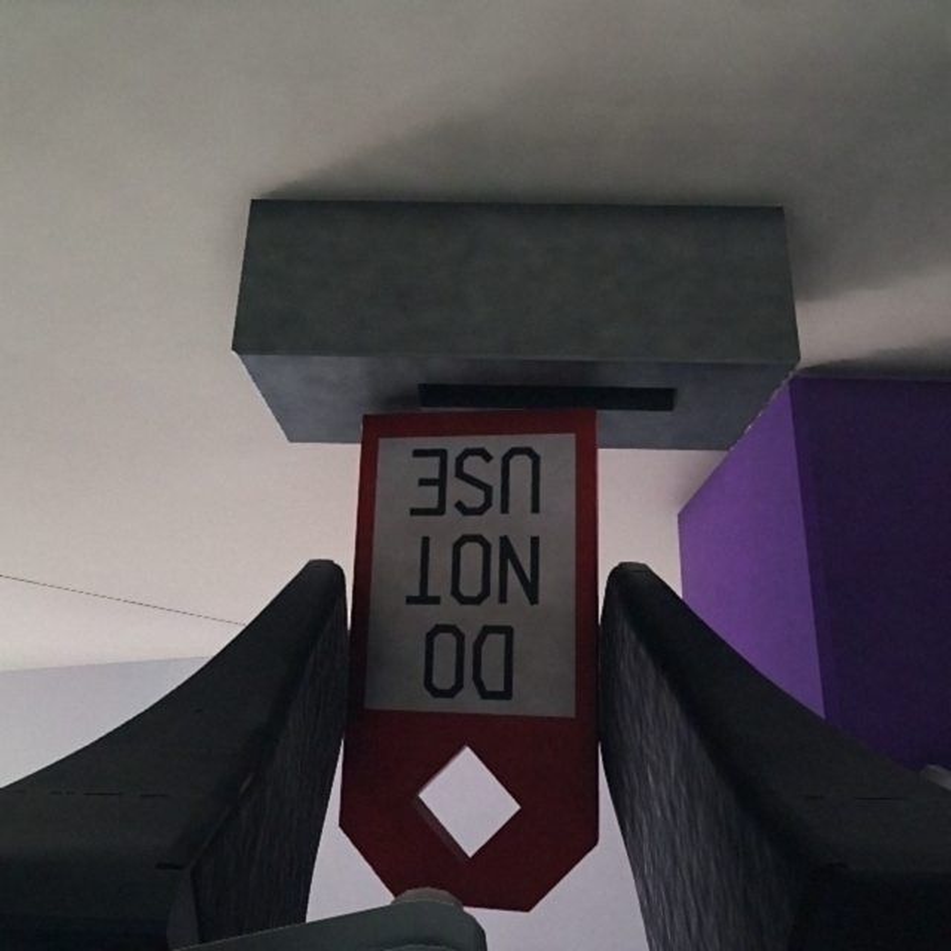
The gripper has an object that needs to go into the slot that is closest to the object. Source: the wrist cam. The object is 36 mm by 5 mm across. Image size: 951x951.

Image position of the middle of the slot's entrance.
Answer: (548, 397)
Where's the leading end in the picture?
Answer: (478, 415)
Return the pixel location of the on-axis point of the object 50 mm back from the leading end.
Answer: (469, 756)
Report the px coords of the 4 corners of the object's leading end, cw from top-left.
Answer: (361, 413), (596, 406), (598, 416), (371, 422)
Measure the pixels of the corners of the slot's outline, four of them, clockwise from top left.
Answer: (417, 383), (685, 388), (673, 411), (421, 406)
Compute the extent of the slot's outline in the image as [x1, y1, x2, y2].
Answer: [417, 383, 685, 411]
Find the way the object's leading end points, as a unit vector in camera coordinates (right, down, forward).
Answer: [0.03, -0.98, 0.22]
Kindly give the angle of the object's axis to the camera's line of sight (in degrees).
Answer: 73.4°
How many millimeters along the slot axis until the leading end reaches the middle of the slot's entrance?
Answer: 2.3 mm
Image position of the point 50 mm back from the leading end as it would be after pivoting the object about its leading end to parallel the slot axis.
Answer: (470, 758)
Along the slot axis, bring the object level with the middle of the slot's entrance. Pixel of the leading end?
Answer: (479, 401)
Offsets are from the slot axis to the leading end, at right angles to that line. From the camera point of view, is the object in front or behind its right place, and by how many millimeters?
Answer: Behind, 1.5 mm
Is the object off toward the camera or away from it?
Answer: away
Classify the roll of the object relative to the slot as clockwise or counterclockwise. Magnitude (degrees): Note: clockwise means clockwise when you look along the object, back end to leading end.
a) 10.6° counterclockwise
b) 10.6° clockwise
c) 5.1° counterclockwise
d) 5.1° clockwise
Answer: a
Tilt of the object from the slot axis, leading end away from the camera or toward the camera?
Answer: Toward
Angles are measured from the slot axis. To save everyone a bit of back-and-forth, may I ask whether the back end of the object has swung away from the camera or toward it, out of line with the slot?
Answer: Away
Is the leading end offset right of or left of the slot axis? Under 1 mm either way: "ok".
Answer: Left
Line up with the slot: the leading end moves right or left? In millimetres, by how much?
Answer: Right, 10.7 mm
